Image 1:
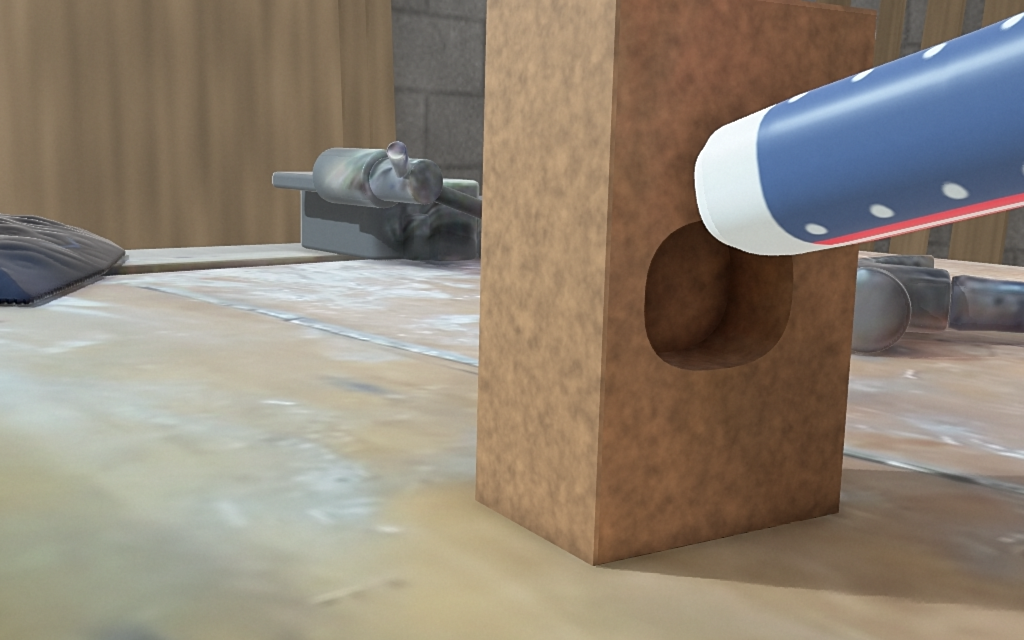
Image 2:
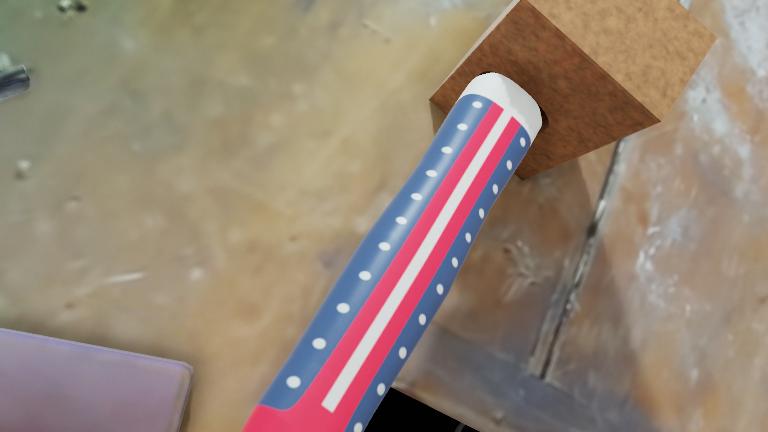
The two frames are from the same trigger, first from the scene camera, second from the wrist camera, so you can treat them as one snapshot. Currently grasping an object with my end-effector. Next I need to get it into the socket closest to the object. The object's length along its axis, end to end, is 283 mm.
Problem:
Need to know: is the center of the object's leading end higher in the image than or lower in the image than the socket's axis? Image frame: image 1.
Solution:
Higher
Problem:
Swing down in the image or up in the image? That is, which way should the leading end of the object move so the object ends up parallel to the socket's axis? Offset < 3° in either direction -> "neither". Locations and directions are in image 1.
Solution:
Up
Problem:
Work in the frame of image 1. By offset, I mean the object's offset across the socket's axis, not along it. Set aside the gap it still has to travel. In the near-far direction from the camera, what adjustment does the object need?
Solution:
Move it farther from the camera.
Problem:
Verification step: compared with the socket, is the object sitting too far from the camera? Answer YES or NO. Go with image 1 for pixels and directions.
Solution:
NO
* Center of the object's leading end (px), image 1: [749, 194]
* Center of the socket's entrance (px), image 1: [722, 294]
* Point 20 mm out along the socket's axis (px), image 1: [806, 310]
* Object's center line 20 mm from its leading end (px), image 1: [844, 166]
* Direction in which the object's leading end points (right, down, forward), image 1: [-0.54, 0.12, 0.83]
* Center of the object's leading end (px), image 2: [508, 99]
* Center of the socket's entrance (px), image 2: [510, 103]
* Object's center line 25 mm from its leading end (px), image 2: [480, 142]
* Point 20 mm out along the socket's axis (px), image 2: [483, 139]
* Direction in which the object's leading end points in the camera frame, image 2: [0.50, -0.71, 0.50]
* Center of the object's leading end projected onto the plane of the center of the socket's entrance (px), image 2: [522, 80]
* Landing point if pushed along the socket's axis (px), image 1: [709, 191]
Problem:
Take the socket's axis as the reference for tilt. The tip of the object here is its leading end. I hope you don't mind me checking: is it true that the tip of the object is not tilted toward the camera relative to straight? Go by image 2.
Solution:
Yes
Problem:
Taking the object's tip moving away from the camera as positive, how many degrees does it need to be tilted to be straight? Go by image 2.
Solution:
-15°
